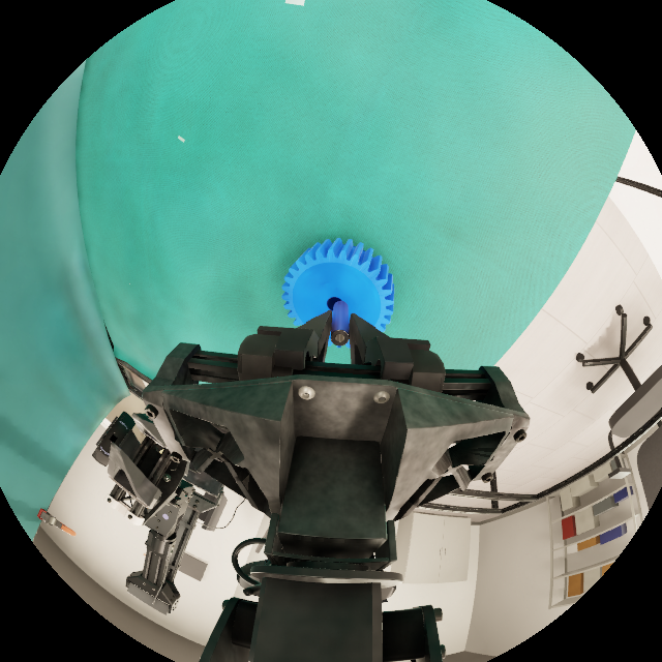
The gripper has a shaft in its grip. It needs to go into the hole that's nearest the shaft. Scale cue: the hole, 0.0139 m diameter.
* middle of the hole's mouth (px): (335, 304)
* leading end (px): (340, 307)
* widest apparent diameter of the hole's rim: 16 px
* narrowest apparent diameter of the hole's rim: 14 px
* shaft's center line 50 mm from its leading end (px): (339, 335)
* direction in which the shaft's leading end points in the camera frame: [0.05, -0.45, 0.89]
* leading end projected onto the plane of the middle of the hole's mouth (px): (341, 305)
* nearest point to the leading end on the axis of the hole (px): (334, 306)
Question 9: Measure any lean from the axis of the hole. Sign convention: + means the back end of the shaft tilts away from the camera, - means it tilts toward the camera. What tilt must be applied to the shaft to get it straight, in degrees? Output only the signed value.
+14.0
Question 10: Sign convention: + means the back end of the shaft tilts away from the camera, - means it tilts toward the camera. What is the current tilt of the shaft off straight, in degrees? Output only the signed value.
-14.0
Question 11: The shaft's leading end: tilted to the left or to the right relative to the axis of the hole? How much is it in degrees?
left, 6.5 degrees
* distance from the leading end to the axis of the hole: 5.4 mm
